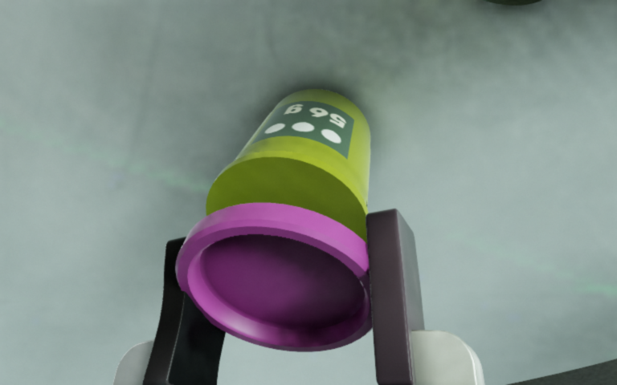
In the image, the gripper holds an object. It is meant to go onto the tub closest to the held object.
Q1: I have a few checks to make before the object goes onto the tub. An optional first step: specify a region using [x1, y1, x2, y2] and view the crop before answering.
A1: [130, 35, 480, 385]
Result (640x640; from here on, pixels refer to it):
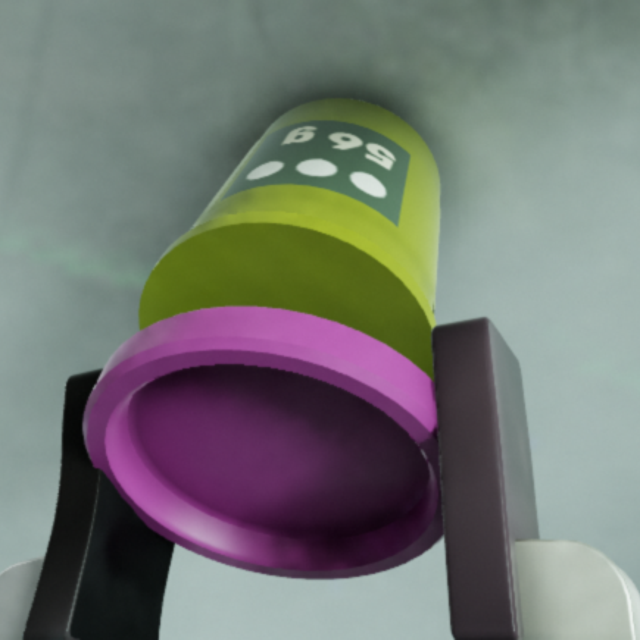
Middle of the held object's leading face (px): (280, 440)
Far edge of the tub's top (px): (256, 445)
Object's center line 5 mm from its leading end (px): (272, 471)
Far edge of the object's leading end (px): (249, 534)
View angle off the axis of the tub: 44 degrees
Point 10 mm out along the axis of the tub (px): (270, 395)
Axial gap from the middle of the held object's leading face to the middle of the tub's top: 19.9 mm
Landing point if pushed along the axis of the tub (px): (308, 343)
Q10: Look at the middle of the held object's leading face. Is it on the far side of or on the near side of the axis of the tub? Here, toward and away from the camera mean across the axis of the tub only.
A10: Near side
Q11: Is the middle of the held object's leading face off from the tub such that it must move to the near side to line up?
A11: No
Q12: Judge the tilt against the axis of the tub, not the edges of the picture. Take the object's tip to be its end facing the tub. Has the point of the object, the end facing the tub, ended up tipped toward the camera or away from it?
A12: Toward the camera
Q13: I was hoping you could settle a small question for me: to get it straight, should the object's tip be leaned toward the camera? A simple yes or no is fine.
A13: No
